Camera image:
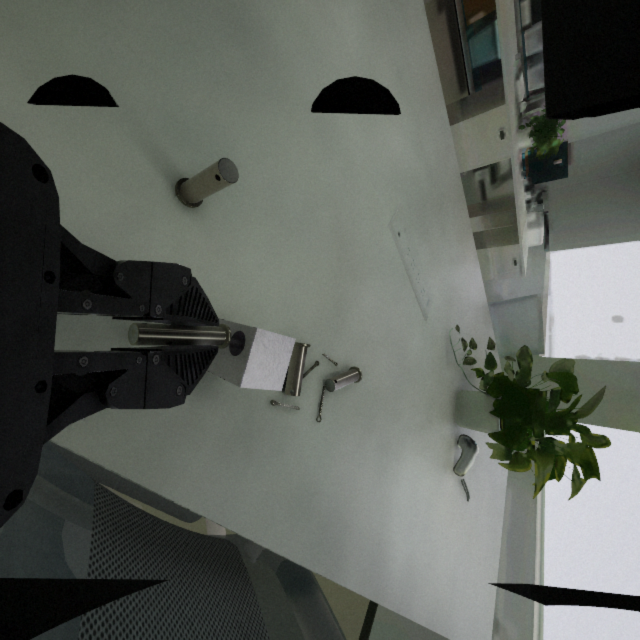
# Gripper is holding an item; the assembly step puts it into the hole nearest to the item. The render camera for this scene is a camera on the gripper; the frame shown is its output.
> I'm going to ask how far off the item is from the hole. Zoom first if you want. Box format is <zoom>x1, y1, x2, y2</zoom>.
<zoom>130, 250, 270, 390</zoom>
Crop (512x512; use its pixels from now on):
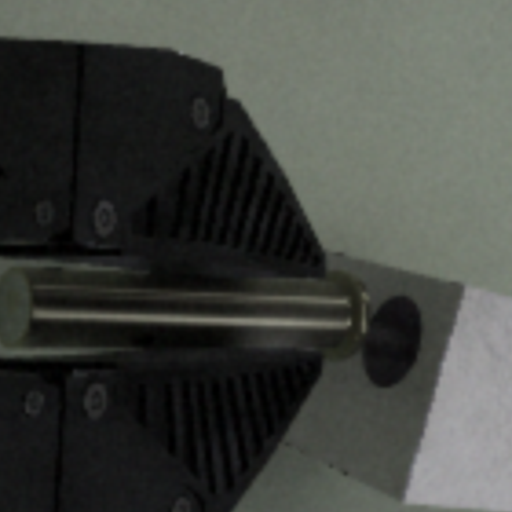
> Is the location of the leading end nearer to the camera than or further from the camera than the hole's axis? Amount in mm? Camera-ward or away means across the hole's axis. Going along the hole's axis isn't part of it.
4.1 mm further
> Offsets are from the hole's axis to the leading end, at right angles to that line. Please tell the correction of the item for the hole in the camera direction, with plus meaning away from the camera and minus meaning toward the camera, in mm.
-4.1 mm
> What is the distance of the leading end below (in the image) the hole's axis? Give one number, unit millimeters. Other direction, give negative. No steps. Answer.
-3.0
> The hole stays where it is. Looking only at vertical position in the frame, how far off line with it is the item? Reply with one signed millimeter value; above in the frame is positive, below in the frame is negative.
+3.0 mm
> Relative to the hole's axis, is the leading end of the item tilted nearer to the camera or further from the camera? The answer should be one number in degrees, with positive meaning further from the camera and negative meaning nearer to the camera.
6
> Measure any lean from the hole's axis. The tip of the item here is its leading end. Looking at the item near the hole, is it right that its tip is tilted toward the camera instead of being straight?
No
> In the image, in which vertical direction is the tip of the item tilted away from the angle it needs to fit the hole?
Up
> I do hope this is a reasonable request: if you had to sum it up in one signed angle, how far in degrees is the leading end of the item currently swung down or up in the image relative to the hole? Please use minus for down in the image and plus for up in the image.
+10°
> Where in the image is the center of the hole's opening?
x=391, y=341
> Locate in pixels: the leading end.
x=342, y=315
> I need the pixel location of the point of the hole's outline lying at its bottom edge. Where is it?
x=380, y=387
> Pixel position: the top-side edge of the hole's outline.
x=403, y=295
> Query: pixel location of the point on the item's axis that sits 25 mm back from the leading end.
x=231, y=312
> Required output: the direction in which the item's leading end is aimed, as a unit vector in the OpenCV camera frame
[0.56, 0.06, 0.82]
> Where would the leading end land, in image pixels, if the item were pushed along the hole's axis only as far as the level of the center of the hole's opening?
x=384, y=324
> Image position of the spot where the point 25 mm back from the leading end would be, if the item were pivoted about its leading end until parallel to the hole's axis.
x=229, y=289
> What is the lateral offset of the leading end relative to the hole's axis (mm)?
5.1
